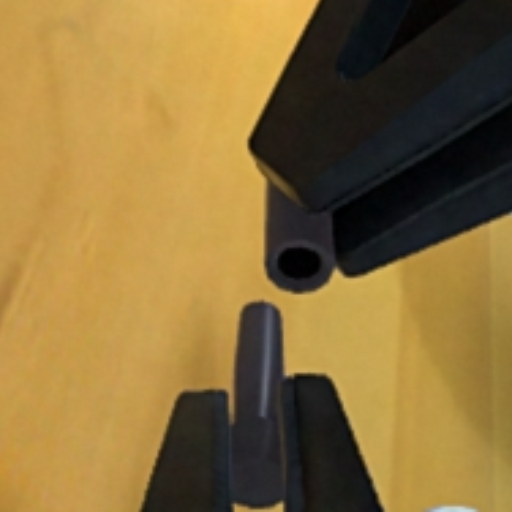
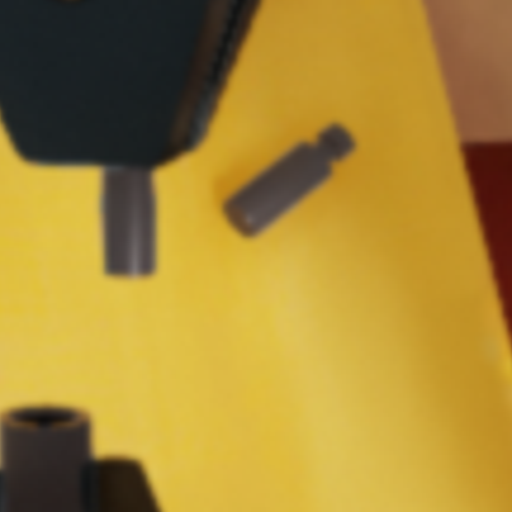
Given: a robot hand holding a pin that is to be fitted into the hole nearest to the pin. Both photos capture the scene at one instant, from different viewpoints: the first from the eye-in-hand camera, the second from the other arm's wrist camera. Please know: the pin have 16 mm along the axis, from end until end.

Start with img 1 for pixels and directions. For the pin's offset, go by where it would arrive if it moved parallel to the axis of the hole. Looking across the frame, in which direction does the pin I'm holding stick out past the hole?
To the left.

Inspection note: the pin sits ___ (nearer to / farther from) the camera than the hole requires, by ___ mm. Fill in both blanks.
Nearer to, 7 mm
